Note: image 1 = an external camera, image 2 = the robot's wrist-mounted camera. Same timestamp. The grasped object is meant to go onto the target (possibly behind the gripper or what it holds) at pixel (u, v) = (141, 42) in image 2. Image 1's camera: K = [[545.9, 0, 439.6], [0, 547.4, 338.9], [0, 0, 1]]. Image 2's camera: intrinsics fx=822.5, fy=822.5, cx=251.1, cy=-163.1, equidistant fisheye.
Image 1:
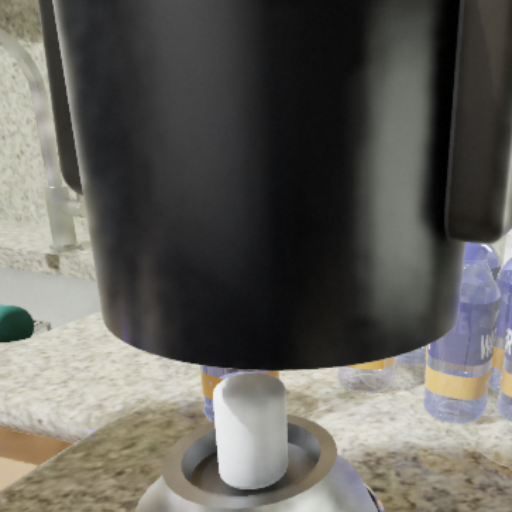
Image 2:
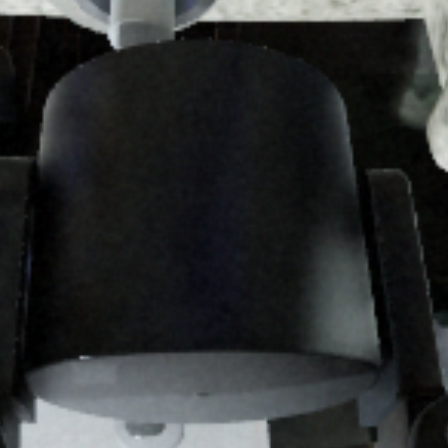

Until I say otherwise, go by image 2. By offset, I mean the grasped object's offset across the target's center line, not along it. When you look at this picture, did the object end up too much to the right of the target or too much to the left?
right
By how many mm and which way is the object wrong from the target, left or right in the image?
9.4 mm right
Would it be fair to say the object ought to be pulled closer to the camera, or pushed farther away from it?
pulled
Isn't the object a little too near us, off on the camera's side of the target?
No
